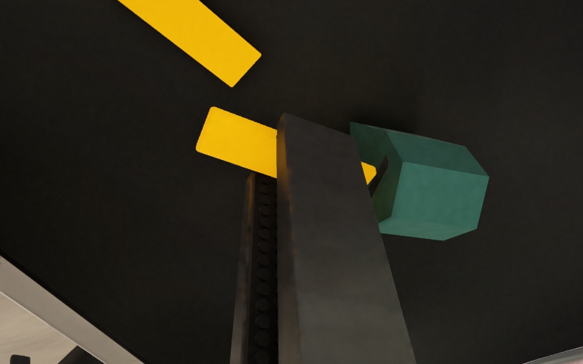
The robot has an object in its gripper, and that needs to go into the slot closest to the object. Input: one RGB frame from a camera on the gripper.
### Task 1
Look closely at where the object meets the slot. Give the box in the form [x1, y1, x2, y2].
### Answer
[140, 20, 440, 320]
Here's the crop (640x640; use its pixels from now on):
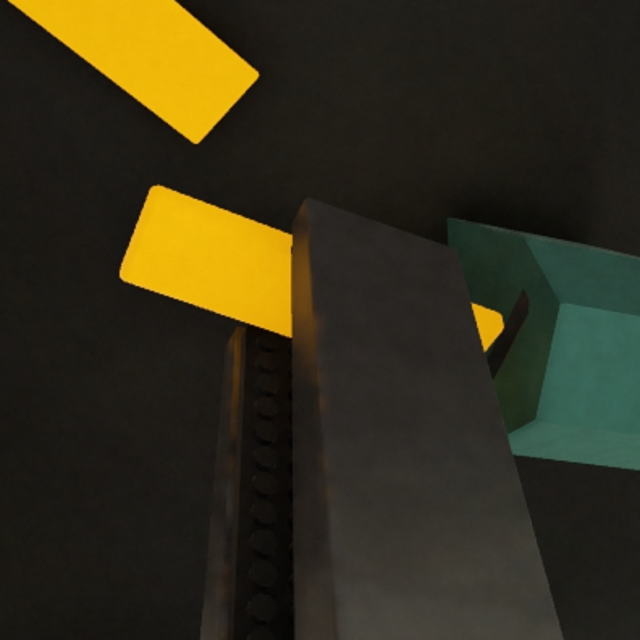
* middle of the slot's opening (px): [502, 345]
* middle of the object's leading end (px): [478, 357]
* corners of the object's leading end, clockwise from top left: [505, 315], [508, 329], [452, 397], [450, 383]
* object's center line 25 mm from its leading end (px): [319, 301]
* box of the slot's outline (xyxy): [478, 293, 526, 389]
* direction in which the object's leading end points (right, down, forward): [0.91, 0.31, 0.28]
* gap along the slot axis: 3 mm
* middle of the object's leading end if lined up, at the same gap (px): [480, 342]
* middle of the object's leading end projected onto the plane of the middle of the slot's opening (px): [499, 360]
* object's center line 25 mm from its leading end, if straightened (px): [311, 331]
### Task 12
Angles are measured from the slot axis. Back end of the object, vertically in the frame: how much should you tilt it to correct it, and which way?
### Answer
10°, down
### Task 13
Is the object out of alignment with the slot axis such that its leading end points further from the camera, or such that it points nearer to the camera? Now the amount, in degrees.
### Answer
1 deg further
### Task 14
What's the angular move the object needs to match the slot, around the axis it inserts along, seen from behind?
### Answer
7 degrees counterclockwise
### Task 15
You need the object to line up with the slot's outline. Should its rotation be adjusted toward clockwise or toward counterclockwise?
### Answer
It should be adjusted toward counterclockwise.
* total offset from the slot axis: 2 mm
